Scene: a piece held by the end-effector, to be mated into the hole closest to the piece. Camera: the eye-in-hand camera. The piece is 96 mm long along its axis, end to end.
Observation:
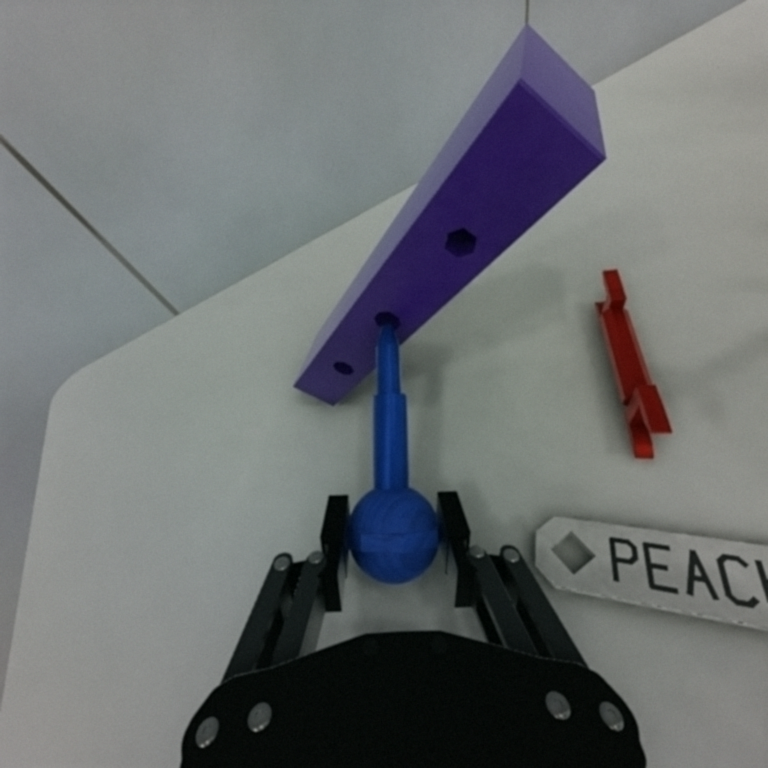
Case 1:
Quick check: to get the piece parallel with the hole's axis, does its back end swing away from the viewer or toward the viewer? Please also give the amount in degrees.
Toward, 21 degrees
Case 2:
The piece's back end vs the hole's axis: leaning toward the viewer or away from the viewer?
Away
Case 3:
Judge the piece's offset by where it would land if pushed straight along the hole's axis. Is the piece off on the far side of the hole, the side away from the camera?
Yes
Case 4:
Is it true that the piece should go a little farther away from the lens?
No
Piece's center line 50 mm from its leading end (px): [391, 451]
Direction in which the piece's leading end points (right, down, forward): [-0.03, -0.98, 0.18]
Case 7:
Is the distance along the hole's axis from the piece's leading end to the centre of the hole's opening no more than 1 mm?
Yes
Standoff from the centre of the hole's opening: 0.9 mm
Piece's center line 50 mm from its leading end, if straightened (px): [351, 434]
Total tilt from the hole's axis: 28 degrees
